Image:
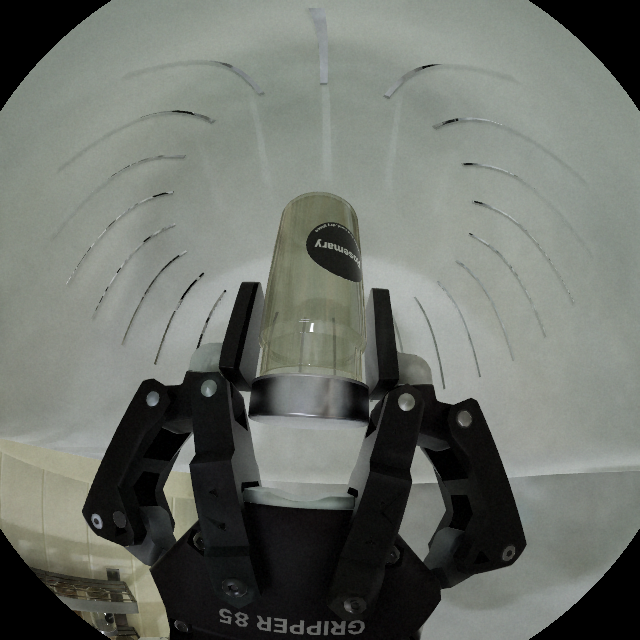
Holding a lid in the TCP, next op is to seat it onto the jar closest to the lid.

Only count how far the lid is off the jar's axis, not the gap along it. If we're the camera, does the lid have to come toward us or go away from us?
toward us
